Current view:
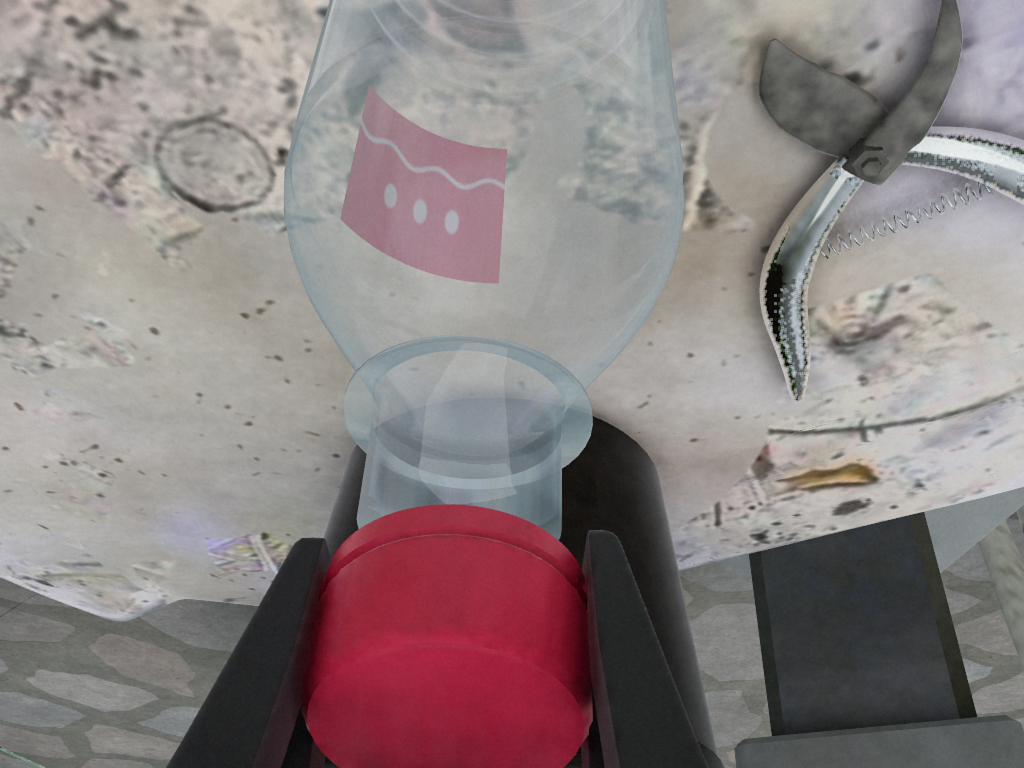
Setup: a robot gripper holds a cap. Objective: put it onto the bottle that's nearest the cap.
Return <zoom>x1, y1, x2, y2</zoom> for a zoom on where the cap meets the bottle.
<zoom>200, 258, 710, 768</zoom>
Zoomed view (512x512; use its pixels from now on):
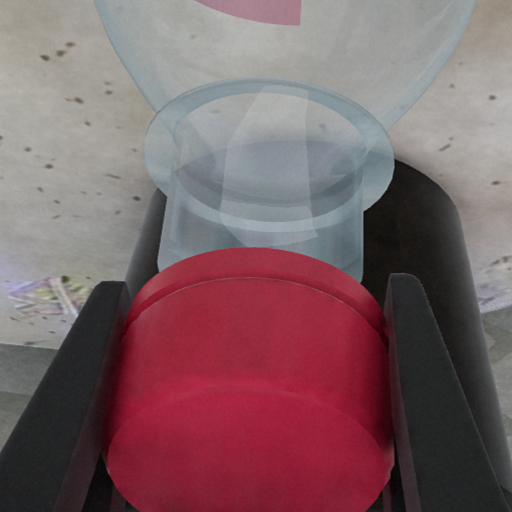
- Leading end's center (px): [257, 340]
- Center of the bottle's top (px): [260, 271]
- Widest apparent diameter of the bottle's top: 206 px
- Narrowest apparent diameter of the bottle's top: 101 px
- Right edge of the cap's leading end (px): [388, 349]
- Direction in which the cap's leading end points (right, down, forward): [0.02, -0.62, 0.79]
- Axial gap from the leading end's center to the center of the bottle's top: 0.007 m
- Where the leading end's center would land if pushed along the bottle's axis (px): [261, 287]
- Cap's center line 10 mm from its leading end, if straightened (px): [251, 421]
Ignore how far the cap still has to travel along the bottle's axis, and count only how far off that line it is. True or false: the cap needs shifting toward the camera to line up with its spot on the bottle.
True
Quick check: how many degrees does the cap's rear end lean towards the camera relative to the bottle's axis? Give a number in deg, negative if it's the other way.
14
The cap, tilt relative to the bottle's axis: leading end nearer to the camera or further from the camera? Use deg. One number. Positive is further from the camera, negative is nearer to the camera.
14
